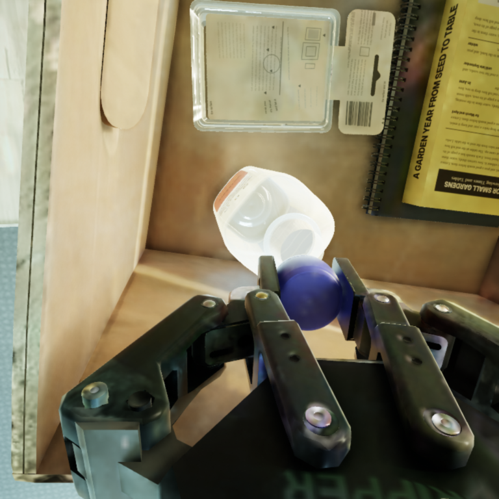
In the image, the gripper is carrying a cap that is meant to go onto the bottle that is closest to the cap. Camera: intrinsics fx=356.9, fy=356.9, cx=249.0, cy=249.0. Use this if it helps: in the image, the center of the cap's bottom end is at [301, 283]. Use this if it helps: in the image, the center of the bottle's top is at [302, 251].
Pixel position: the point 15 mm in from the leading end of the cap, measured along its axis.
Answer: [306, 294]
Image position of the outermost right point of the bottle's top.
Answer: [324, 250]
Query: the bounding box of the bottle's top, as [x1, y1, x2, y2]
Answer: [280, 229, 324, 272]
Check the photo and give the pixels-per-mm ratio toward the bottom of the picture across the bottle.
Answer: 1.9
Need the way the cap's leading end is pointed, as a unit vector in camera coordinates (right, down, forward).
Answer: [0.00, -0.22, 0.98]
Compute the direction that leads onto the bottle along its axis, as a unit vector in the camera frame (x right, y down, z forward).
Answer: [-0.15, -0.26, 0.95]
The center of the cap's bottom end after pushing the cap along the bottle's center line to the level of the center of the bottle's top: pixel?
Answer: [293, 273]
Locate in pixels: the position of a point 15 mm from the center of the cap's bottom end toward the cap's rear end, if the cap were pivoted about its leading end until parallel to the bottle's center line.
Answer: [311, 296]
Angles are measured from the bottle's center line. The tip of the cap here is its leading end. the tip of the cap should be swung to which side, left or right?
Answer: left
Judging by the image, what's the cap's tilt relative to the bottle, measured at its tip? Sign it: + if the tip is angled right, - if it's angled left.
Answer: 9°
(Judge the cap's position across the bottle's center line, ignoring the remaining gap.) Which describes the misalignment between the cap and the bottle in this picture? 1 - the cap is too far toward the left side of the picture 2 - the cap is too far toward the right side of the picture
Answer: 1
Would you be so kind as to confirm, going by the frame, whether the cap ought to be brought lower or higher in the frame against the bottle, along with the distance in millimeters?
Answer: Higher, 11.7 mm
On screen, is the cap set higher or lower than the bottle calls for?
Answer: lower
